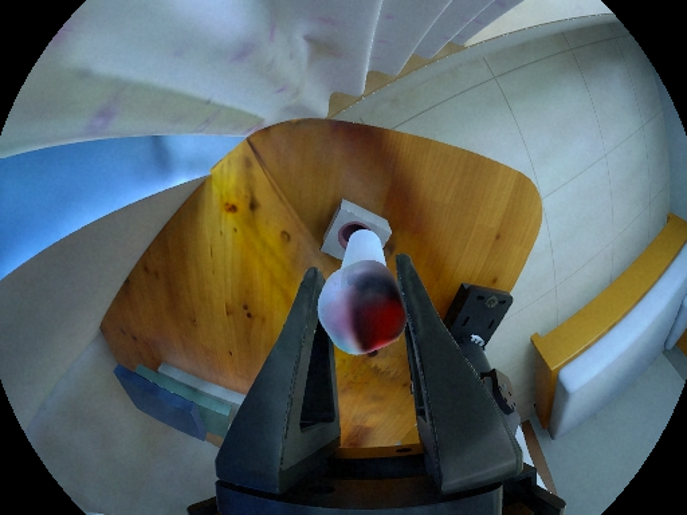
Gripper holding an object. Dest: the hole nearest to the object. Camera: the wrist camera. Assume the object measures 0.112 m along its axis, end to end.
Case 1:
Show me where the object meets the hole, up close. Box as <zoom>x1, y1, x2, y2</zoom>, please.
<zoom>230, 150, 430, 350</zoom>
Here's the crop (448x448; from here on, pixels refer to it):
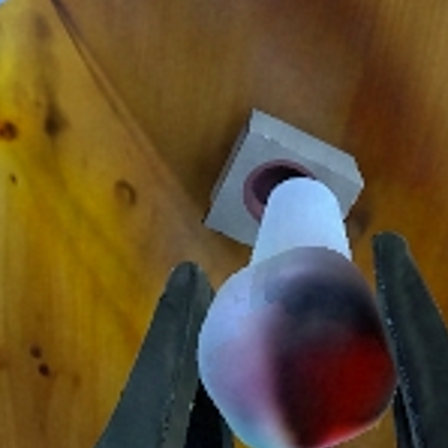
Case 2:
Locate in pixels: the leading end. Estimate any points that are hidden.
(303, 212)
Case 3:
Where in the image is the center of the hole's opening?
(282, 195)
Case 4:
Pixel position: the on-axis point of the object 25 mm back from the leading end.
(303, 233)
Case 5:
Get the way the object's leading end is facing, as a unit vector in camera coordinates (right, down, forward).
[0.08, -0.29, 0.96]
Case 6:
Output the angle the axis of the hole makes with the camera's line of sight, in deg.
22
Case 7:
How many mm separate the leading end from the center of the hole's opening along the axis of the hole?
Can't tell exactly at this size: about 27 to 50 mm. A closer look would help.
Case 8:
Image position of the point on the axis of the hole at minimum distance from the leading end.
(282, 233)
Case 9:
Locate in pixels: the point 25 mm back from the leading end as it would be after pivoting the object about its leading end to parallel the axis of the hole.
(306, 246)
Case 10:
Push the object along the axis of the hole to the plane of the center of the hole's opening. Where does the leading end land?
(299, 177)
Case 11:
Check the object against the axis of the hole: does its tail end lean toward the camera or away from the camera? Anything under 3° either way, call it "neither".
toward
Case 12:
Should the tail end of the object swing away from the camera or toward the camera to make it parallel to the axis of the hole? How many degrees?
10° away
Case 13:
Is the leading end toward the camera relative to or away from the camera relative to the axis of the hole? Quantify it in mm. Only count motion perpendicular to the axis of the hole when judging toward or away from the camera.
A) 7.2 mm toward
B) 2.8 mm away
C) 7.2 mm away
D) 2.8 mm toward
A
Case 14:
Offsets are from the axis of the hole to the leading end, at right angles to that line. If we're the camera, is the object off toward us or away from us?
toward us
